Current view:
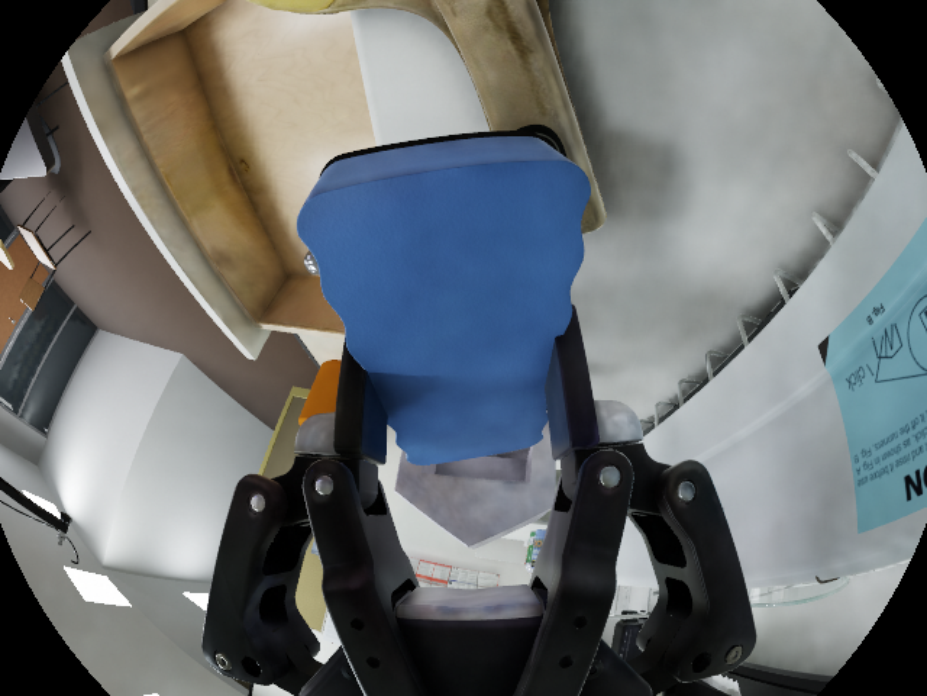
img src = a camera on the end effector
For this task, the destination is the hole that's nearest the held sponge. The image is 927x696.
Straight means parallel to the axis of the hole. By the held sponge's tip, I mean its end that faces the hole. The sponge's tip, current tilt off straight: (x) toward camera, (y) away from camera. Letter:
x
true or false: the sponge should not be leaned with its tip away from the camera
false
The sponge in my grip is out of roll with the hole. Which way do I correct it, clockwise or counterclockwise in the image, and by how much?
Clockwise, by 16°.
